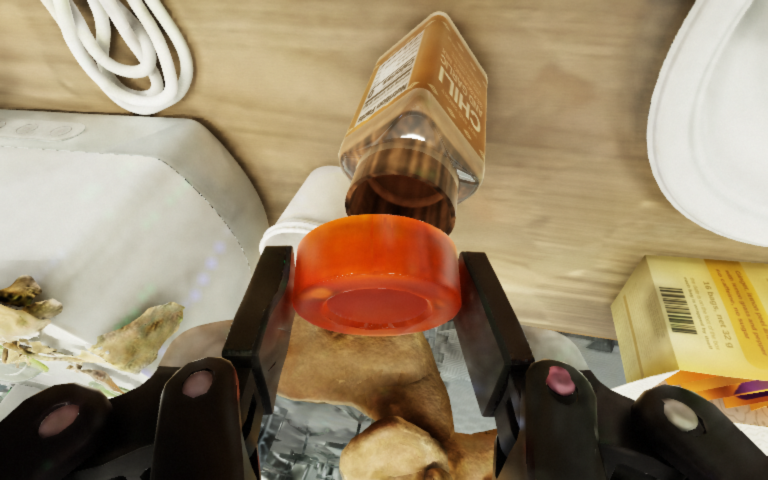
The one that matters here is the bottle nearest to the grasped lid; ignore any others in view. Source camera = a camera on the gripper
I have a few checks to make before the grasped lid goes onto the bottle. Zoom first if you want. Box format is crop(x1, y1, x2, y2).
crop(270, 80, 540, 350)
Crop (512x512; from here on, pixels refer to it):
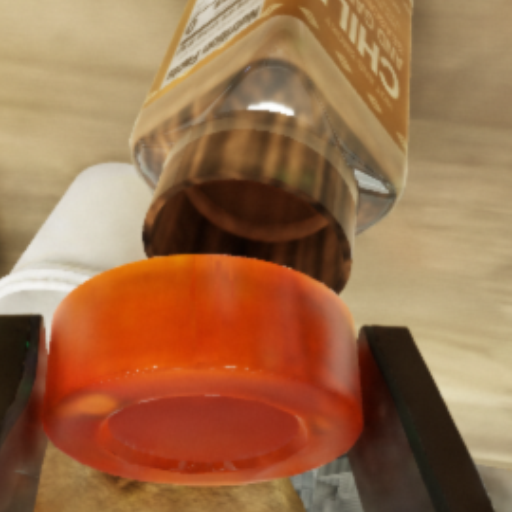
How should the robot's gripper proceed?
Tilt the grasped lid's tail end 12° to the left and 7° toward the viewer, pivoting on its leading end. Move the grasped lid 3.2 mm to the right and 5.8 mm away from the viewer. Then guide it straight on.
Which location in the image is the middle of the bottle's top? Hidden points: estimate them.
[244, 255]
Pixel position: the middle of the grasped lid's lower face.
[203, 340]
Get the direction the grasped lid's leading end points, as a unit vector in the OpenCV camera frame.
[0.00, -0.85, 0.53]
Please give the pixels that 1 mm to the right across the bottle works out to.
5.7
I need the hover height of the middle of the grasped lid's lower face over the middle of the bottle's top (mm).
24.2
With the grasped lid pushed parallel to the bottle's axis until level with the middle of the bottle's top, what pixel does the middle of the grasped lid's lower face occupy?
[232, 228]
